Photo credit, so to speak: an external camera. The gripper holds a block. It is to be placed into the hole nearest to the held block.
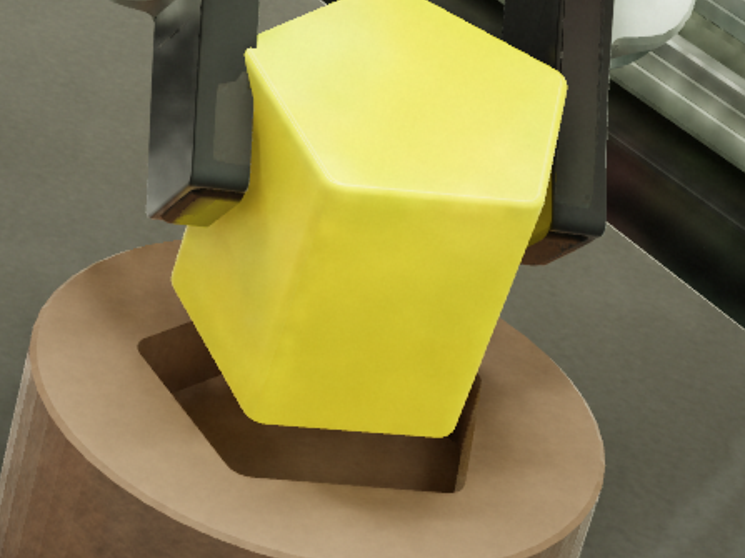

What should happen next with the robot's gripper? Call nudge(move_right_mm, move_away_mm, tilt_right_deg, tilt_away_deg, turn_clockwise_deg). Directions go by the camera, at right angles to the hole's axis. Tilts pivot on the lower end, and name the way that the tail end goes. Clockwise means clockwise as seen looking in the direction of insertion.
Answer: nudge(0.7, -2.3, -3, 12, 0)
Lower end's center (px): (331, 330)
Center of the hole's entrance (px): (320, 392)
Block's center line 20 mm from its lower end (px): (372, 214)
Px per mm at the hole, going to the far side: 4.2
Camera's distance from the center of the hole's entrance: 44.6 cm
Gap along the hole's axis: 7.8 mm
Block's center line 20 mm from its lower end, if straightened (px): (368, 194)
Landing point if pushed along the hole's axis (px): (317, 381)
